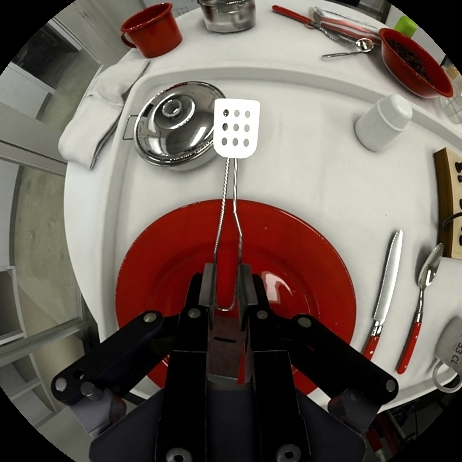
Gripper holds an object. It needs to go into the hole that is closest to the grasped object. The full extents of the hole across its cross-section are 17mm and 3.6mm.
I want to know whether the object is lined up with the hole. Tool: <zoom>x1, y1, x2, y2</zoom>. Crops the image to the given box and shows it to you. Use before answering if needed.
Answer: <zoom>150, 230, 280, 360</zoom>
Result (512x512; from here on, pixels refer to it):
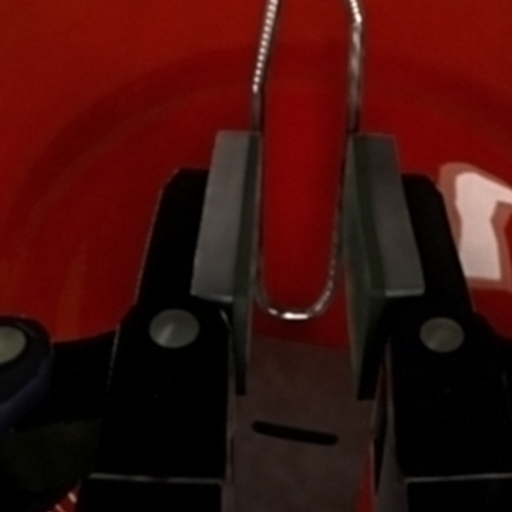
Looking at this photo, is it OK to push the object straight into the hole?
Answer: No. Roll the object 9.9 degrees clockwise, as seen from its rear end. Shift the object 2.4 mm right and 8.1 mm toward the camera. Then guide it straight in.
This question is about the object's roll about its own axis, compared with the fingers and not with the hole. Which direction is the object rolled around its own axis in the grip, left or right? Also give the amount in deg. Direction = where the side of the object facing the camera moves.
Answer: left, 0.9 degrees
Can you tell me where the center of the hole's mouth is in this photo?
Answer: (294, 434)
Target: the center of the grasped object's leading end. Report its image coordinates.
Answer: (291, 319)
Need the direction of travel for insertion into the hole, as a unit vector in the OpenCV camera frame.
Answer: [-0.08, 0.96, 0.28]
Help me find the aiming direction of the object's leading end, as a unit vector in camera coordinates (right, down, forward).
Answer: [-0.07, 0.96, 0.26]
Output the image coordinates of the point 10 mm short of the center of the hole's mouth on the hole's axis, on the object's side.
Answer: (297, 400)
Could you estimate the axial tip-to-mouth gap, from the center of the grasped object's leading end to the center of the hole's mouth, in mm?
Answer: 23.1 mm
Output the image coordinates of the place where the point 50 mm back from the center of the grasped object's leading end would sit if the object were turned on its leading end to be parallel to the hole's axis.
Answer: (311, 65)
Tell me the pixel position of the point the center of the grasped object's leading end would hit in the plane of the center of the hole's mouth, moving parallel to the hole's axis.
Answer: (284, 403)
